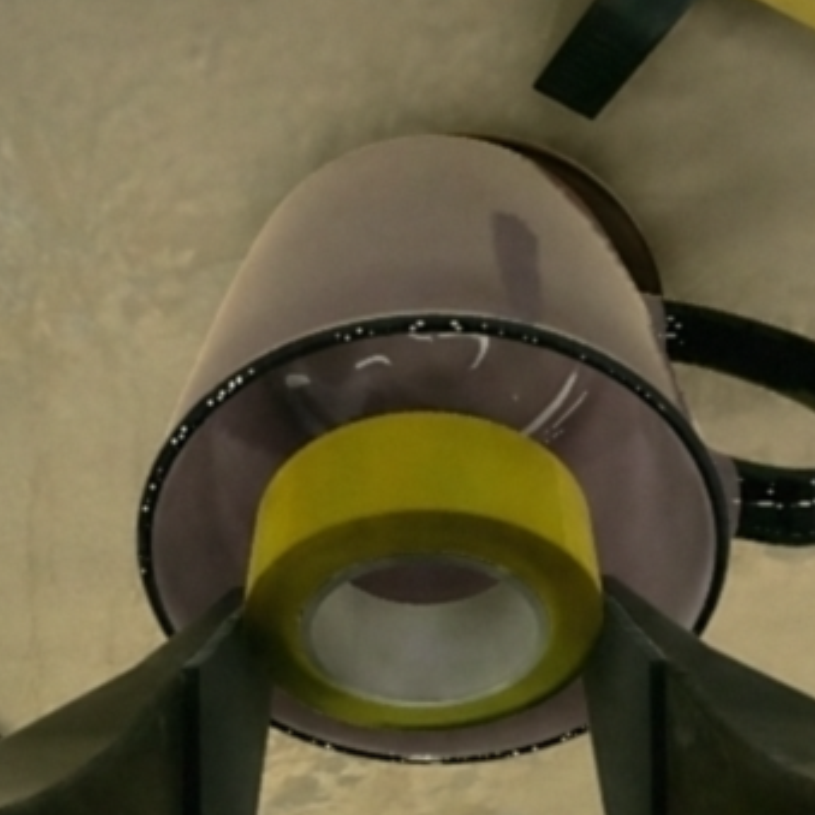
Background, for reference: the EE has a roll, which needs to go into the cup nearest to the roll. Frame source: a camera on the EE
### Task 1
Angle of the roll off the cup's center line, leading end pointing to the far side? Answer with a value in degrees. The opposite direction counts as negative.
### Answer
-8
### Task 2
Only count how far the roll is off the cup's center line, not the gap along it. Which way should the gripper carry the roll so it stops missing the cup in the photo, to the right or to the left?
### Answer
It should carry it to the right.
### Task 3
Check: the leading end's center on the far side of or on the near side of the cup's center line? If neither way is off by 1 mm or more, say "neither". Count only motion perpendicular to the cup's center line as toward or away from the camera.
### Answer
near side
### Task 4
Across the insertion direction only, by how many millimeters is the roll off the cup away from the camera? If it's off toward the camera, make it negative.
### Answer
-12 mm
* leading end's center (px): (424, 539)
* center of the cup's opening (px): (434, 579)
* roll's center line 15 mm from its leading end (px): (424, 621)
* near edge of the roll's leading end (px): (423, 410)
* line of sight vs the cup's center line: 42°
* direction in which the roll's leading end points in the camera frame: [-0.02, -0.74, 0.68]
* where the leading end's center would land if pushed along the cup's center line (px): (424, 518)
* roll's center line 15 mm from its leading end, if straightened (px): (423, 611)
